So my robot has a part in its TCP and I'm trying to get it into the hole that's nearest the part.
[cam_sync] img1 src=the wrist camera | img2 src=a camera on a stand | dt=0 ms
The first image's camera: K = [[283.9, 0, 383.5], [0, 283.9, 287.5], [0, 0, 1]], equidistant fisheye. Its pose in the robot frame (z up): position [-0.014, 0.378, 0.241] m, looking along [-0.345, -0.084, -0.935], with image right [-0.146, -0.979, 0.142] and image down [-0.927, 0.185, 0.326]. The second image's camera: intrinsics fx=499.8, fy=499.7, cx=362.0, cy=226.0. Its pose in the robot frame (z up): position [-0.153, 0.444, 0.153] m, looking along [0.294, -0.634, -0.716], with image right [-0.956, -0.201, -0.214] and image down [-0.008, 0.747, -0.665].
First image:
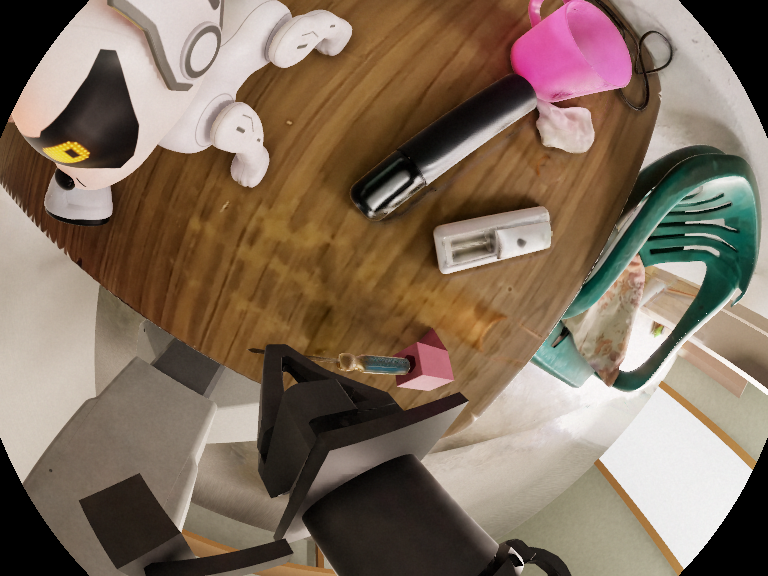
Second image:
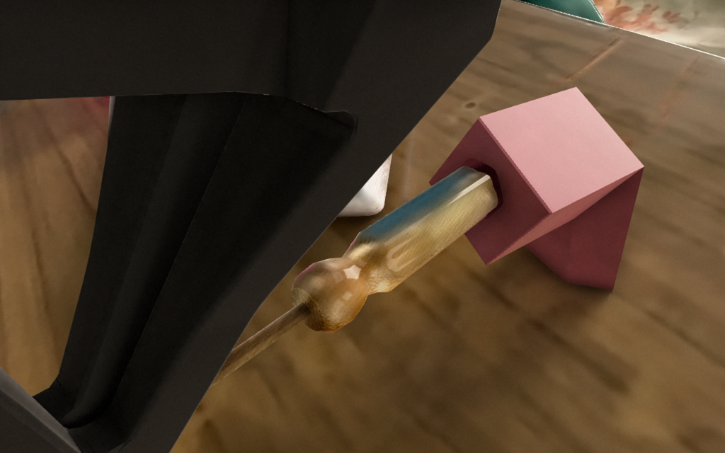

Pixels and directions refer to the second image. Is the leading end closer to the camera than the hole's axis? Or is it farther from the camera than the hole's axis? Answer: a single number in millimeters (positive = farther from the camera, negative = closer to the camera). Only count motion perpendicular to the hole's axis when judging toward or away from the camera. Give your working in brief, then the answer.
The second image: leading end at (479, 187), hole at (478, 188)
The first image: leading end at (407, 366), hole at (408, 364)
Let g be the gap along the axis, d the offset away from the second image's camera, and s the offset downward in the second image
s ≈ -0.1 mm
In the second image it looks -0.4 mm out along the axis: 0.72 g + 0.7 d = -0.4
In the first image it looks 2.1 mm across the axis (down is positive): -0.98 d + 0.21 s = 2.1
Solving: g = 1.5 mm, d = -2.2 mm
Answer: -2.2
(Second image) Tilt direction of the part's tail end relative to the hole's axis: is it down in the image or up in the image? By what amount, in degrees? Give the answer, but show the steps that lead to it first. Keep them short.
Leading end at (479, 187)
50 mm back along its center line: (331, 293)
If it were straight, that would be at (302, 261)
The difference has a component of 39.7 px down in the image
At about 5.32 px/mm, that's 39.7 / 5.32 = 7.5 mm
Its tail end leans asin(7.5 / 50) = 9° that way, so its leading end points up in the image
Answer: 9 deg down
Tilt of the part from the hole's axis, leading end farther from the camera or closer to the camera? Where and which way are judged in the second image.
Farther
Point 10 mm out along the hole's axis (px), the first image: (399, 362)
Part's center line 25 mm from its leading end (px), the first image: (378, 364)
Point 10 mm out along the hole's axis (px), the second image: (449, 200)
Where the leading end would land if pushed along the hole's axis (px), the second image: (483, 185)
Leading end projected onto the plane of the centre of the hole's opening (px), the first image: (408, 366)
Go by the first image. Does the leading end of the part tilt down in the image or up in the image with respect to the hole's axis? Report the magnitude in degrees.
7 deg up
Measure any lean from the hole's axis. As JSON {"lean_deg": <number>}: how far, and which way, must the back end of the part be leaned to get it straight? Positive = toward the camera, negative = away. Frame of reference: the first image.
{"lean_deg": 7}
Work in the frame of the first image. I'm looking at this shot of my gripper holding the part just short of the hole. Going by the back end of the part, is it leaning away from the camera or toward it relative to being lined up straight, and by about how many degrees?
Away from the camera, 7°
